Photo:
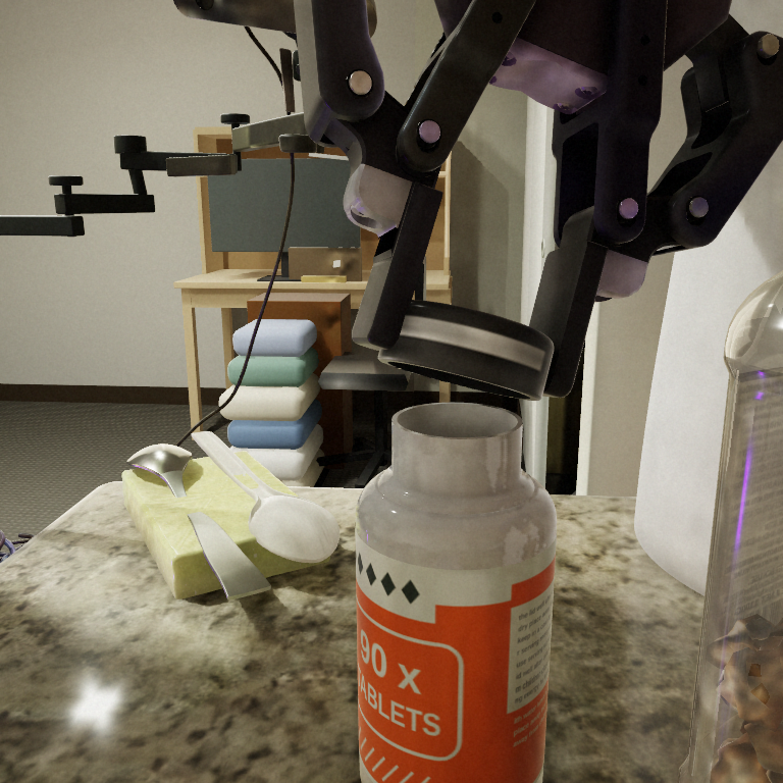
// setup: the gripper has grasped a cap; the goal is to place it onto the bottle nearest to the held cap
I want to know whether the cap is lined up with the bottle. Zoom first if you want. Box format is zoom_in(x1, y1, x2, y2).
zoom_in(310, 250, 560, 500)
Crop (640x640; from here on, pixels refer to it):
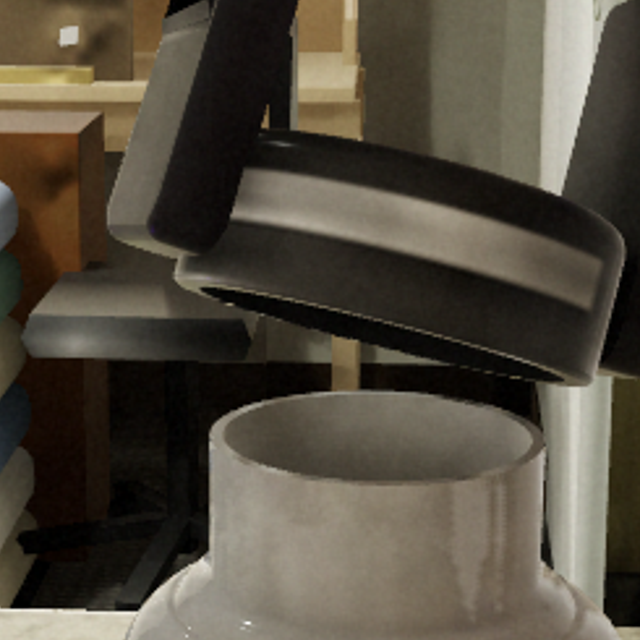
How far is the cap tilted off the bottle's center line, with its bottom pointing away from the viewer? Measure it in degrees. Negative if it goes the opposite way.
-17
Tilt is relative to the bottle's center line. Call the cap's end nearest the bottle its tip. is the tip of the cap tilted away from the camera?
no
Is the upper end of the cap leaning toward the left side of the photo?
No
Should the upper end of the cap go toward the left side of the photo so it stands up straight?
Yes
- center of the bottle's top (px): (376, 434)
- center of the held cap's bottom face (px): (380, 335)
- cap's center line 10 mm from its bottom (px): (406, 231)
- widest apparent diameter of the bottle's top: 334 px
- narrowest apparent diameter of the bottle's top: 94 px
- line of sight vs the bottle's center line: 74 degrees
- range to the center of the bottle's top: 18.4 cm
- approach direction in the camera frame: [0.00, 0.97, 0.25]
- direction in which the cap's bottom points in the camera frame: [-0.25, 0.97, -0.03]
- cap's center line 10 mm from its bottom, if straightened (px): (382, 229)
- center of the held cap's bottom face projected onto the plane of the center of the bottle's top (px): (378, 436)
